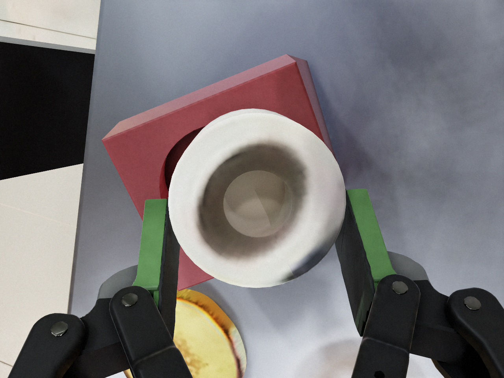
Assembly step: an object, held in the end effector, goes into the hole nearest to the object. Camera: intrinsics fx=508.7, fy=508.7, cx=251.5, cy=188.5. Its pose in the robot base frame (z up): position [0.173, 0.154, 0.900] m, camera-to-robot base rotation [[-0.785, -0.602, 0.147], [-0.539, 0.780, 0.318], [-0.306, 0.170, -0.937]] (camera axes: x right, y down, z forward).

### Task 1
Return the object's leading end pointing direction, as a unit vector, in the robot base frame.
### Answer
[0.29, 0.18, -0.94]
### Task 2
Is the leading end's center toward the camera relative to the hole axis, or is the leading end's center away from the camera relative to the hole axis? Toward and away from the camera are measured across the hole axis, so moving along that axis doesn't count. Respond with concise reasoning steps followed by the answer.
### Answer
Leading end at (252, 179), hole at (224, 187)
Gap along the axis ≈ 27.9 mm
Pushed straight in, it lands at (249, 160)
Its miss has a component of 25.6 px toward the camera
Scale that way ≈ 2.04 px/mm
Offset = 25.6 / 2.04 = 12.5 mm
Answer: toward
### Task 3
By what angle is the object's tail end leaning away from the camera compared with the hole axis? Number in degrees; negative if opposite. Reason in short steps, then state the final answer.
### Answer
If it were straight, the object would be seen about 18° from end-on
It's seen about 10° from end-on
Its tail end leans 18 - 10 = 8° toward the camera, so its leading end points away from the camera
Answer: -8
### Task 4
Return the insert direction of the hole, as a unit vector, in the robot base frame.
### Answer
[0.37, 0.06, -0.93]
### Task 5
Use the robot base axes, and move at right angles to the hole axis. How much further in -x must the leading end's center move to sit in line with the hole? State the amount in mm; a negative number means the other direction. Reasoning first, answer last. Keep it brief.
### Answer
Move right ≈ -12.4 mm, along [-0.75, -0.57, -0.34]
Move away from the camera ≈ 12.6 mm, along [-0.55, 0.82, -0.16]
x: -12.4 × -0.75 + 12.6 × -0.55 = 2.4 mm
Answer: -2.4
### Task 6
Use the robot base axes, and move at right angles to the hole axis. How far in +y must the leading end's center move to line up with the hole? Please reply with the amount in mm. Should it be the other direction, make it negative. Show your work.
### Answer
Move right ≈ -12.4 mm, along [-0.75, -0.57, -0.34]
Move away from the camera ≈ 12.6 mm, along [-0.55, 0.82, -0.16]
y: -12.4 × -0.57 + 12.6 × 0.82 = 17.4 mm
Answer: 17.4
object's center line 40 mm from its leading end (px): (256, 200)
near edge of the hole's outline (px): (220, 123)
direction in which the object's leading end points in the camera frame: [-0.04, -0.19, 0.98]
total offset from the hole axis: 17.6 mm
